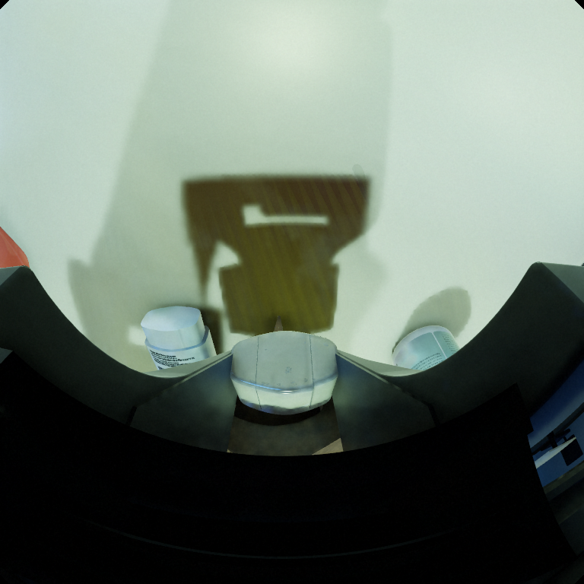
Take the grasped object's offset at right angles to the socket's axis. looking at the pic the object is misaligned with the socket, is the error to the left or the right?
to the right

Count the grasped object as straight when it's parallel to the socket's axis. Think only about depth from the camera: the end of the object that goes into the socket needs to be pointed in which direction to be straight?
Toward the camera

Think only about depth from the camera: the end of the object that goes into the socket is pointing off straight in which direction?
Away from the camera

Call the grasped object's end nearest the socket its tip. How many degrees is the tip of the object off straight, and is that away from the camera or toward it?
13°, away from the camera

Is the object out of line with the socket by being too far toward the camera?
No

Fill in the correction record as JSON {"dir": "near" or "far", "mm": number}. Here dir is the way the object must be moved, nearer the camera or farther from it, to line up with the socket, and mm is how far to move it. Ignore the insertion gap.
{"dir": "near", "mm": 3}
